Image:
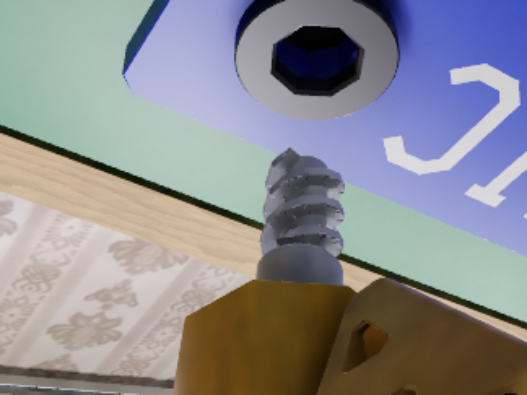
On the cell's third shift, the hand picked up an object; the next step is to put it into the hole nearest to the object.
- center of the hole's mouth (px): (317, 62)
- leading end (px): (306, 170)
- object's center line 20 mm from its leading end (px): (298, 288)
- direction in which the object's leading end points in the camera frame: [0.03, -0.74, 0.67]
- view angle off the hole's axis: 41 deg
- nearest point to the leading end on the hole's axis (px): (322, 161)
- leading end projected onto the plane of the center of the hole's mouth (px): (302, 71)
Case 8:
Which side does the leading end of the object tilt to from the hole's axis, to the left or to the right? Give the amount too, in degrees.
4 deg right
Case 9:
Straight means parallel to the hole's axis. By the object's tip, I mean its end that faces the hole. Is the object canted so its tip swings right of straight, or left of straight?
Right
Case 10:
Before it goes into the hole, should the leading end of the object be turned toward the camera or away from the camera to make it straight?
toward
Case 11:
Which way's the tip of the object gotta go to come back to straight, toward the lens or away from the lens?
Toward
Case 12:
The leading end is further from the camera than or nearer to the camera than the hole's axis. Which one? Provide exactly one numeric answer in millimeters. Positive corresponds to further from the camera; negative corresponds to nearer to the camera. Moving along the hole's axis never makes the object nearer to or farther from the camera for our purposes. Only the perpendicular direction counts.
1.7
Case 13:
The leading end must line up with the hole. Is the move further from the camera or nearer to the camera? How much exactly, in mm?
1.7 mm nearer
